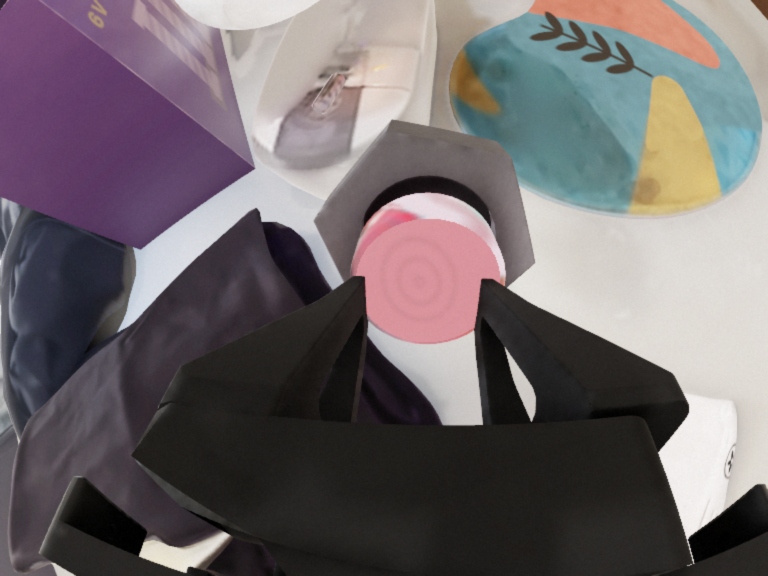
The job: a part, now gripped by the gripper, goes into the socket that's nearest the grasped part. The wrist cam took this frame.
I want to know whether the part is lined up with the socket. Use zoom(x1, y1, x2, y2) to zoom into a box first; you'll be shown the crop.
zoom(300, 90, 530, 320)
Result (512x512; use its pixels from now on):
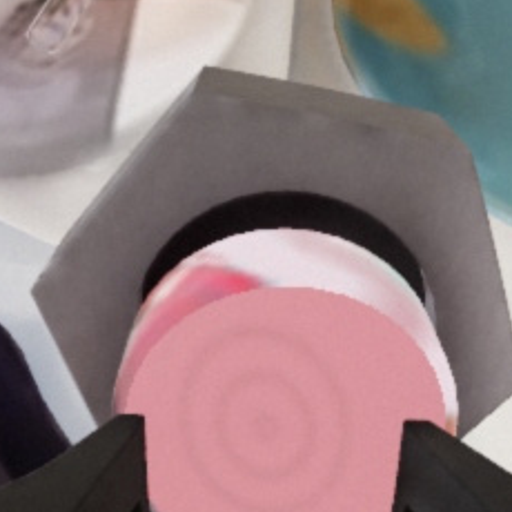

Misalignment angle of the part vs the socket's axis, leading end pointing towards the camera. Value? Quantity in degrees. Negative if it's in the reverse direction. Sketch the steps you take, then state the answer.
If it were straight, the part would be seen about 28° from end-on
It's seen about 28° from end-on
Its rear end leans 28 - 28 = 0°
=> 0

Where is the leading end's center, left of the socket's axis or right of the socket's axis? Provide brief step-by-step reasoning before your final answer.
Leading end at (282, 373), socket at (284, 337)
Gap along the axis ≈ 7.3 mm
Pushed straight in, it lands at (281, 351)
Its miss has a component of 3.9 px left
Scale that way ≈ 6.35 px/mm
Offset = 3.9 / 6.35 = 0.6 mm
=> Left

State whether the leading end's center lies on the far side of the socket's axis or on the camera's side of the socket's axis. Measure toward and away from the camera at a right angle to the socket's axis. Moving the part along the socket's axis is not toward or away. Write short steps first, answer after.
Leading end at (282, 373), socket at (284, 337)
Gap along the axis ≈ 7.3 mm
Pushed straight in, it lands at (281, 351)
Its miss has a component of 13.5 px away from the camera
Scale that way ≈ 5.68 px/mm
Offset = 13.5 / 5.68 = 2.4 mm
=> Far side

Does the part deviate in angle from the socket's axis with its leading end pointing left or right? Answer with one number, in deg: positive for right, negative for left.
-1

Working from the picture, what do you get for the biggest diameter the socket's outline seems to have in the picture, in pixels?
302

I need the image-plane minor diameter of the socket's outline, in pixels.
272

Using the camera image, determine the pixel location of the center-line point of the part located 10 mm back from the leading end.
(283, 406)

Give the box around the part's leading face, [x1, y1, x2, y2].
[128, 225, 434, 498]

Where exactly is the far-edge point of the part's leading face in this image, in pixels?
(285, 498)

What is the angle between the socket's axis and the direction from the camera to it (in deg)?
26

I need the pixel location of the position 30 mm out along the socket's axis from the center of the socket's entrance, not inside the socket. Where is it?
(288, 441)
